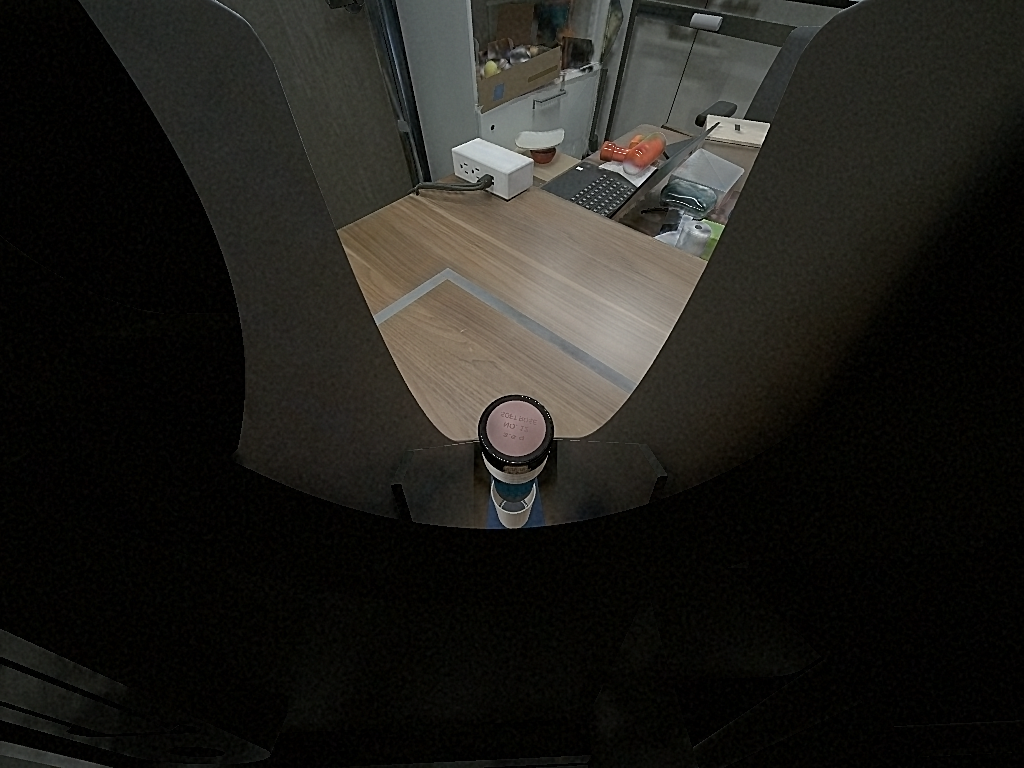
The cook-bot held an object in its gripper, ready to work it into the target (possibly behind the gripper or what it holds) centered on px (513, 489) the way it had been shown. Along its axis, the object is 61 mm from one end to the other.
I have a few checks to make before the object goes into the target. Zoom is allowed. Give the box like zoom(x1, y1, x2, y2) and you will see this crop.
zoom(470, 430, 580, 540)
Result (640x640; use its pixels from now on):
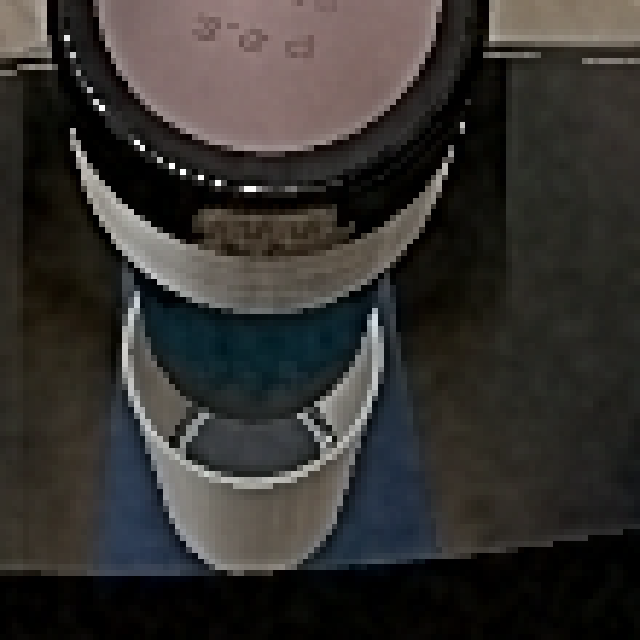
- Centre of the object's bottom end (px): (254, 305)
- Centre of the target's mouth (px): (252, 347)
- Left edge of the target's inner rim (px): (129, 347)
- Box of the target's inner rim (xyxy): [130, 226, 373, 476]
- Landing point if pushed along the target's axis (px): (255, 325)
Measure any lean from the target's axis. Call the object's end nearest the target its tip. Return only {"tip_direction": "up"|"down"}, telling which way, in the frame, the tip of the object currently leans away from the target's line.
{"tip_direction": "up"}
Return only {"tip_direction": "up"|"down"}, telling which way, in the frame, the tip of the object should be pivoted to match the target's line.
{"tip_direction": "down"}
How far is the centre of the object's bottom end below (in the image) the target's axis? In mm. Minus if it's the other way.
-1.6
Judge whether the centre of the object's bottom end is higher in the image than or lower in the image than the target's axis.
Higher
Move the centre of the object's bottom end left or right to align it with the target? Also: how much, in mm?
Left, 0.2 mm
